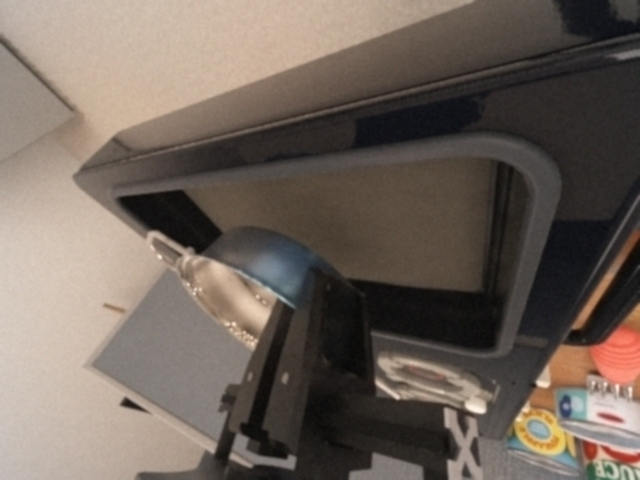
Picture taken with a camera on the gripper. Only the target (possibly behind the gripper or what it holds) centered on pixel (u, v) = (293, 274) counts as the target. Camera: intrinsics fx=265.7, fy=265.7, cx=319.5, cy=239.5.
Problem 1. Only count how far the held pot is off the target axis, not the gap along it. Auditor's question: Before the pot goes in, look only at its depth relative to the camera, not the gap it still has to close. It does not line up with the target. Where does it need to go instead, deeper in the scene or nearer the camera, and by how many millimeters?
Deeper in the scene, 8.1 mm
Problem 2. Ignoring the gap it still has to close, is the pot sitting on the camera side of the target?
Yes
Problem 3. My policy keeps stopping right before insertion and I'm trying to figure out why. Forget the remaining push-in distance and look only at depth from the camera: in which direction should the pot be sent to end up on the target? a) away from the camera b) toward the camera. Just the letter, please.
a
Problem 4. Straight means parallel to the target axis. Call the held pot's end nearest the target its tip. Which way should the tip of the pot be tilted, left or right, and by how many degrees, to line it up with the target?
Left, 9.9 degrees
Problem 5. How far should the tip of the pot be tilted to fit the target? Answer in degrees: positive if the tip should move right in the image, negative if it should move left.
-9.9°
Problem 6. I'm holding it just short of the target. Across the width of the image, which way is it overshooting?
To the right.
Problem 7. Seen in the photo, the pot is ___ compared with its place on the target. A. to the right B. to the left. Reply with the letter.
A
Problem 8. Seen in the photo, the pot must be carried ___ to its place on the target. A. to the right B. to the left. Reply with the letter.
B
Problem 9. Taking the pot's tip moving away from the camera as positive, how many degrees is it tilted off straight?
3.5°
